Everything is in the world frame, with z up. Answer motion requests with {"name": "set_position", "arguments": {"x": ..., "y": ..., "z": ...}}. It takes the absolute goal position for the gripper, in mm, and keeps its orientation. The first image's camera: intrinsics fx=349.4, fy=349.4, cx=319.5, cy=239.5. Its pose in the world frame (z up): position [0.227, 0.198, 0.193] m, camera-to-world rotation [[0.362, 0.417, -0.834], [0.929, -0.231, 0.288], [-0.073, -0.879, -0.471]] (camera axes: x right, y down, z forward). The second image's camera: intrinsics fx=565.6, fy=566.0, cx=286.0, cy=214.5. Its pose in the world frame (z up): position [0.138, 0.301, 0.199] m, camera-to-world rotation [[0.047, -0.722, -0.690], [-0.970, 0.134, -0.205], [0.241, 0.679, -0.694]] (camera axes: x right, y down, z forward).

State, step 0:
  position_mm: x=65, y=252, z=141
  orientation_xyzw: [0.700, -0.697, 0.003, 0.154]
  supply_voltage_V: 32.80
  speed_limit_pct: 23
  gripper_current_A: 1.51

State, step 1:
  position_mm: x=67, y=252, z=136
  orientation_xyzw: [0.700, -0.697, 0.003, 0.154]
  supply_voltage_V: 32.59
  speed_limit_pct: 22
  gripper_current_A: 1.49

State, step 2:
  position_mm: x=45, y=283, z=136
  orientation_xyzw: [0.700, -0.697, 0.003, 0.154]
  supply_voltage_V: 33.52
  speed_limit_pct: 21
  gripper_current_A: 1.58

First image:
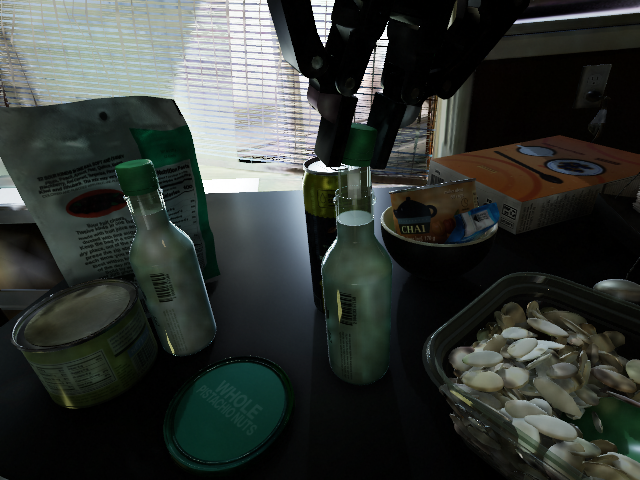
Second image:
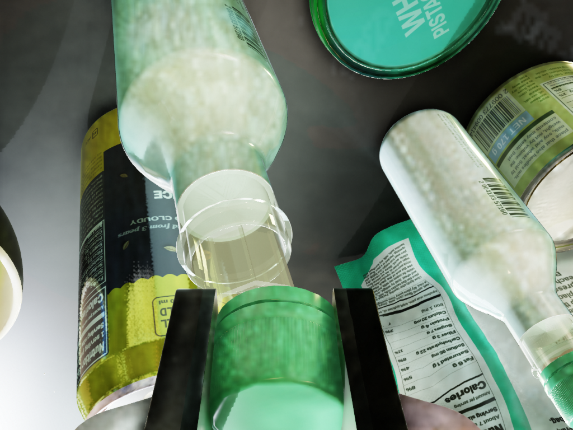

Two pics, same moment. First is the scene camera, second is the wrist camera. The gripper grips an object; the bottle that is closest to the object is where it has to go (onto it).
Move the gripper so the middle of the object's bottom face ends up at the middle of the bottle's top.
{"name": "set_position", "arguments": {"x": 43, "y": 287, "z": 130}}
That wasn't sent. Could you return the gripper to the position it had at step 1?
{"name": "set_position", "arguments": {"x": 67, "y": 252, "z": 136}}
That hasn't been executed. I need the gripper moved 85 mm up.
{"name": "set_position", "arguments": {"x": 45, "y": 283, "z": 221}}
